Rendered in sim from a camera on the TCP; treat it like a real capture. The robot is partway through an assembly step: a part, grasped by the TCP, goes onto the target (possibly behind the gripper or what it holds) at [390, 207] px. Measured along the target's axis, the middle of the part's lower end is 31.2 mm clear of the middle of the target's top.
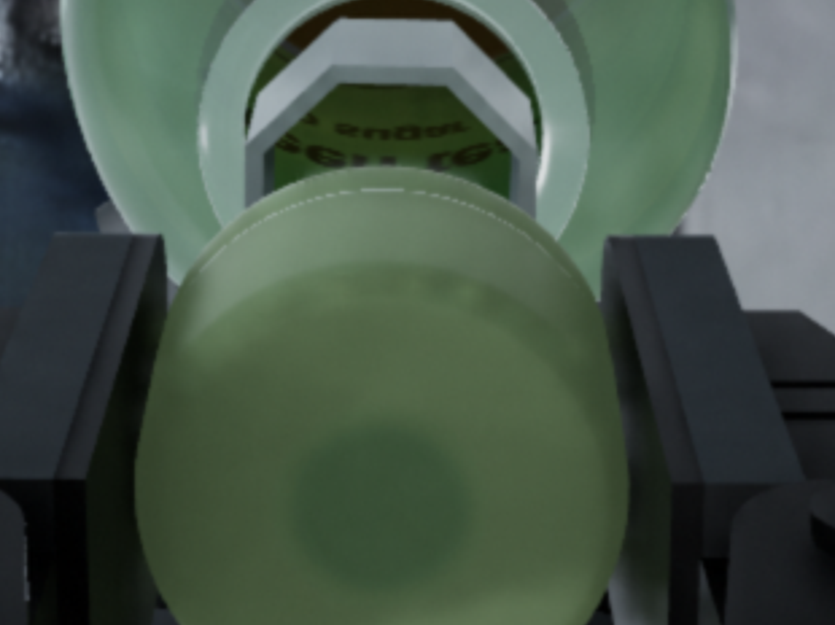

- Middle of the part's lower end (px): (384, 383)
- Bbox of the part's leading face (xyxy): [158, 167, 611, 590]
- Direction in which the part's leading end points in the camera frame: [0.03, -0.22, 0.98]
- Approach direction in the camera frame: [0.03, -0.20, 0.98]
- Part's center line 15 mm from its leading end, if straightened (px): (379, 482)
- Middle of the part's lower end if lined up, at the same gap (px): (382, 360)
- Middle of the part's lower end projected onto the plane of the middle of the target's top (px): (392, 226)

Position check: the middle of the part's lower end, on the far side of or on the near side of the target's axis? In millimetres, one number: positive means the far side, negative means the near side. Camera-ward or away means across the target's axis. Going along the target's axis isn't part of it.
1.5

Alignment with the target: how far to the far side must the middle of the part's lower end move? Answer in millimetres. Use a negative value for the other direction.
-1.5
